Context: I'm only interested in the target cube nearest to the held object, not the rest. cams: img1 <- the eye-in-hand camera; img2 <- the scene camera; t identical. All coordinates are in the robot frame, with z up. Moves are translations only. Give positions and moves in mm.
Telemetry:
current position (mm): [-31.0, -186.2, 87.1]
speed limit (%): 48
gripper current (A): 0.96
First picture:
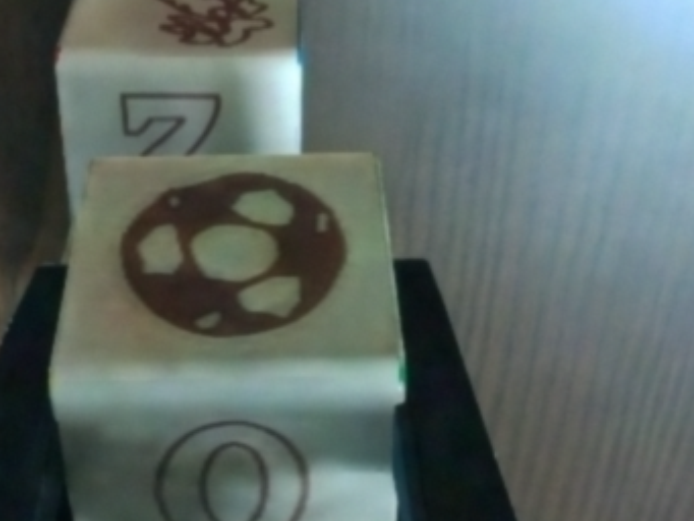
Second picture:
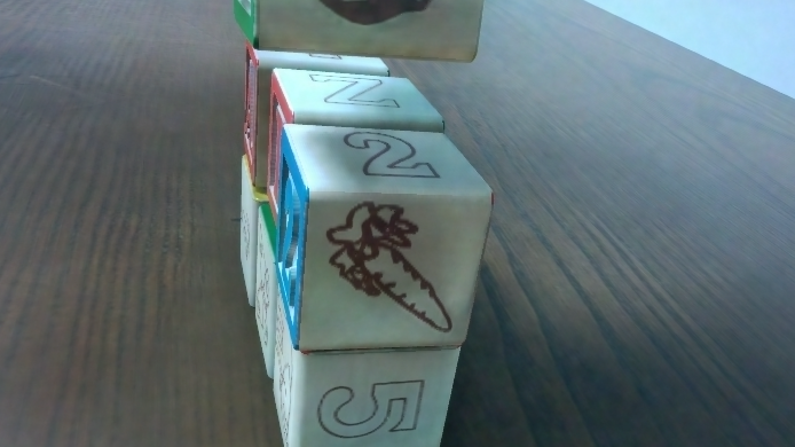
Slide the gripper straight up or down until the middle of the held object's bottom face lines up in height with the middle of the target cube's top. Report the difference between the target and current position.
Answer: [0.0, 0.0, -17.1]

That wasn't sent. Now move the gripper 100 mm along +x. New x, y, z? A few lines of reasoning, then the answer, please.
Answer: Now at [-31.0, -186.2, 87.1]
Move by [100.0, 0.0, 0.0]
x: -31.0 + 100.0 = 69.0
y: -186.2 + 0.0 = -186.2
z: 87.1 + 0.0 = 87.1
Answer: [69.0, -186.2, 87.1]
